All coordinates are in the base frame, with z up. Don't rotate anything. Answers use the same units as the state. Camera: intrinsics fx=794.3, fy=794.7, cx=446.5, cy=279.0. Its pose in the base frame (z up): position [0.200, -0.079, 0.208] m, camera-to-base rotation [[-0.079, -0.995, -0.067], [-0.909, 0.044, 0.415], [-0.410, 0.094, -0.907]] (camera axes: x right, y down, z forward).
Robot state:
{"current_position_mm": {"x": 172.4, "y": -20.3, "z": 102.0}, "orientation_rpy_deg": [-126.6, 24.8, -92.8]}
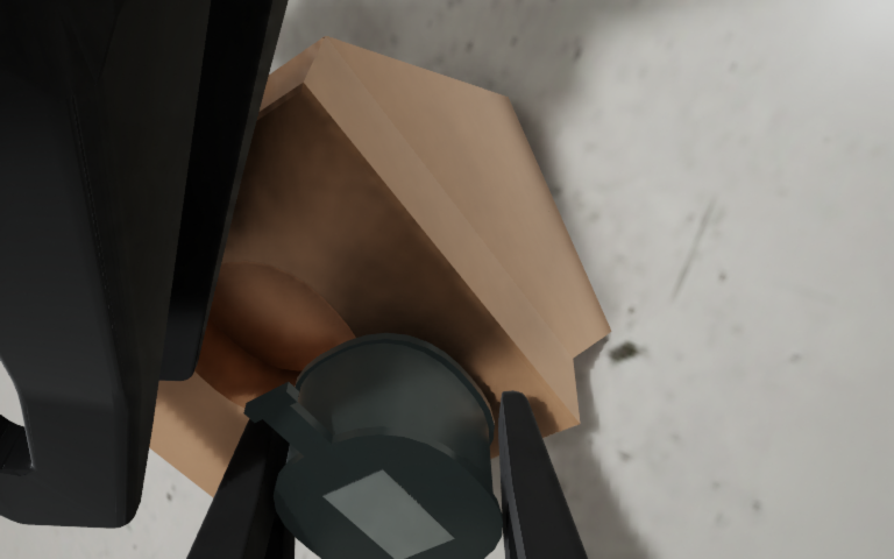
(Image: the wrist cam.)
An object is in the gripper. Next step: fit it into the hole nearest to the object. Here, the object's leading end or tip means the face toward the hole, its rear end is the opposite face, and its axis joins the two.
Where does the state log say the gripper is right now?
{"x": 172.4, "y": -20.3, "z": 102.0}
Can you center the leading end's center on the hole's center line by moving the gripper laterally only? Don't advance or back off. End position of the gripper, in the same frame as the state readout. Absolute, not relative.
{"x": 180.0, "y": -1.9, "z": 113.1}
